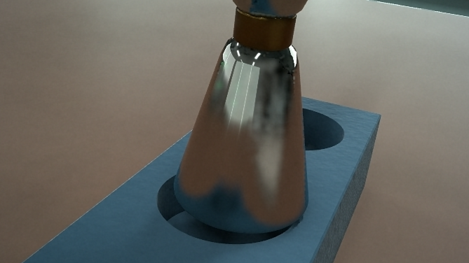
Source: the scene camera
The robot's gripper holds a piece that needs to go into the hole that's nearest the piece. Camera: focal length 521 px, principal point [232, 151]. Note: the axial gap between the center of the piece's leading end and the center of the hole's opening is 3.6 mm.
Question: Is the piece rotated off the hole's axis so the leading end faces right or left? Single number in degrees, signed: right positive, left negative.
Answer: -1.4
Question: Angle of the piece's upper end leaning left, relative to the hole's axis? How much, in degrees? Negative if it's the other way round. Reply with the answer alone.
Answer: -1.4
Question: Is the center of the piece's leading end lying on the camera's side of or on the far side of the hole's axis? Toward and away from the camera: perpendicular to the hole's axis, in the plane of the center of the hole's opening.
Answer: Far side
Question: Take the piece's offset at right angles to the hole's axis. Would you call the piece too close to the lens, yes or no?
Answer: No
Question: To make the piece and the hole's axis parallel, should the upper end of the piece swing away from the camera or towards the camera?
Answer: Away
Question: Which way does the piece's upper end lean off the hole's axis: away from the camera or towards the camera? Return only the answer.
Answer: Towards
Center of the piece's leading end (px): [241, 189]
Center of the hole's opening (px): [227, 200]
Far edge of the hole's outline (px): [232, 166]
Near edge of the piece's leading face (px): [237, 232]
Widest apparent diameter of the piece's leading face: 135 px
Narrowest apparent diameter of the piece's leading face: 78 px
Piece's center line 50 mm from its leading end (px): [261, 48]
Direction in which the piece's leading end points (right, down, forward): [-0.11, 0.85, 0.51]
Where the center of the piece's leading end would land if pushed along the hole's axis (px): [240, 198]
